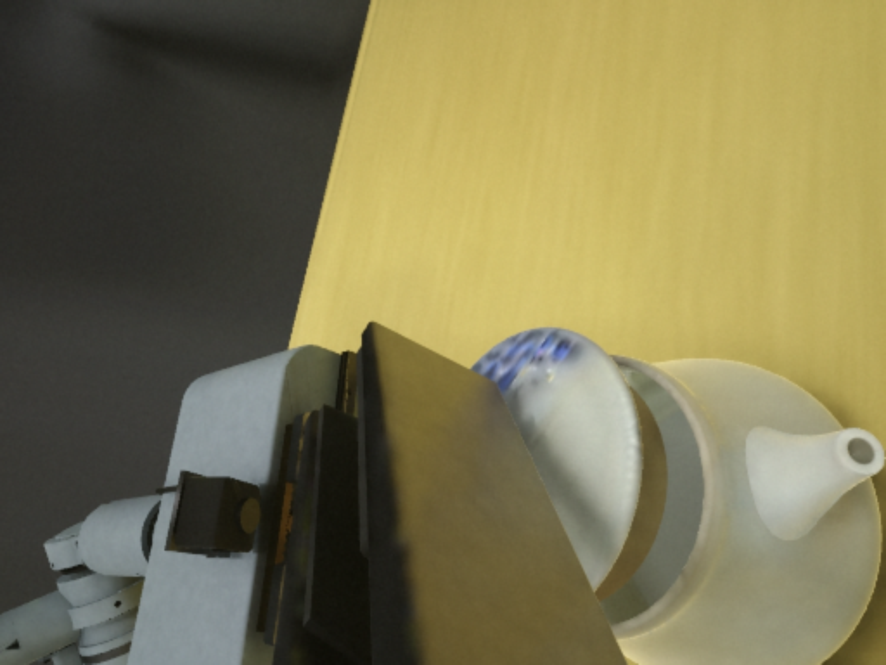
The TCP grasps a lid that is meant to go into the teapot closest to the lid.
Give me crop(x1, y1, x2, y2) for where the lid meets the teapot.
crop(300, 215, 750, 665)
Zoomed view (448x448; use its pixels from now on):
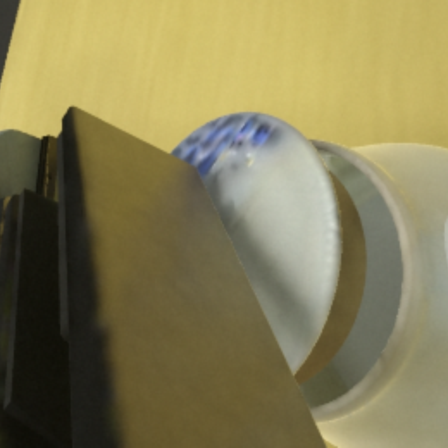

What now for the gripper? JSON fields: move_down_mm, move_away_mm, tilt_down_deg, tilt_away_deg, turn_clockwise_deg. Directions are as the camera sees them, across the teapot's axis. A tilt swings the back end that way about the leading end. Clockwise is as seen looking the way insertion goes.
{"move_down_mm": -0.1, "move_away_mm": -1.0, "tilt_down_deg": 2, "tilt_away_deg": -4, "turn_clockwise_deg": 0}

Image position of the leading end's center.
[266, 267]

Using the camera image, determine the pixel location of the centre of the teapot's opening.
[280, 270]

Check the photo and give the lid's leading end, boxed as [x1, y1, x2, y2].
[188, 155, 368, 393]

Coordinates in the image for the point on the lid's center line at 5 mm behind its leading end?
[250, 262]

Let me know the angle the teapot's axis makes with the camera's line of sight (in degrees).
38.5°

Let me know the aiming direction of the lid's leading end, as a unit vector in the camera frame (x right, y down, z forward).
[0.78, 0.32, 0.53]

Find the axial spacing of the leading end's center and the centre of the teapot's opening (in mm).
3.9 mm

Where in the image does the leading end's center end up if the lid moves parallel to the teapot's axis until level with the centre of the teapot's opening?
[277, 269]
